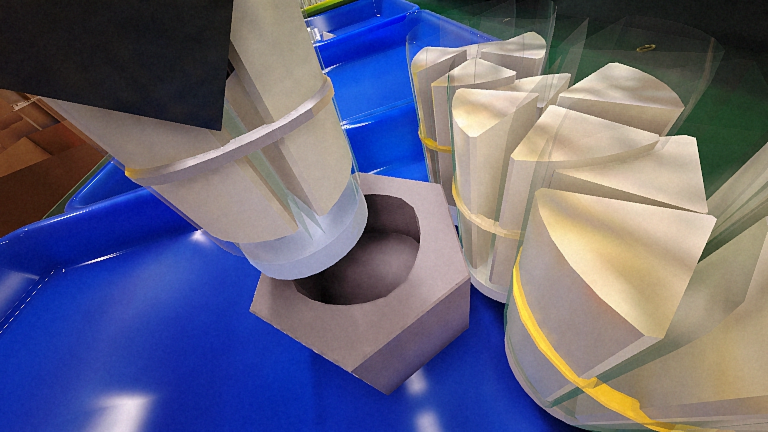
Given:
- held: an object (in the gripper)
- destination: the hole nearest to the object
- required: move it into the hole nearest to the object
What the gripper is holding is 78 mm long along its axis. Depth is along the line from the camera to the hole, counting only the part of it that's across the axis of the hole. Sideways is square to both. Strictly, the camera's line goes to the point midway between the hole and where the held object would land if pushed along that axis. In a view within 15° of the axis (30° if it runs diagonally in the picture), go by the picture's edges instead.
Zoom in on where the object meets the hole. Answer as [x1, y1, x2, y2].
[190, 70, 490, 370]
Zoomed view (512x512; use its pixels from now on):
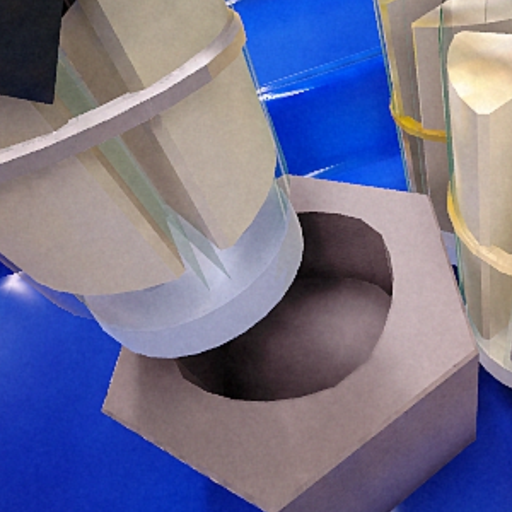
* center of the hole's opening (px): (280, 290)
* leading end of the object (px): (207, 269)
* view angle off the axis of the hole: 41 deg
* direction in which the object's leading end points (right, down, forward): [0.23, 0.67, 0.70]
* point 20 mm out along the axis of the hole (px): (239, 214)
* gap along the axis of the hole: 8.1 mm
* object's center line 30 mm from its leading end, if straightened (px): (105, 124)
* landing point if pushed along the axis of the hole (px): (225, 295)
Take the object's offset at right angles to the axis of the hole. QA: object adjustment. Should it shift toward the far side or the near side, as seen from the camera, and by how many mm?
Near side, 6.5 mm
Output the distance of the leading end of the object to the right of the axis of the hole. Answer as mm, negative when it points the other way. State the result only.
-9.0
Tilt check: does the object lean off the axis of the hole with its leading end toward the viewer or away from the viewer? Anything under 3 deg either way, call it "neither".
neither
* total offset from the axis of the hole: 11.2 mm
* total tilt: 2 deg
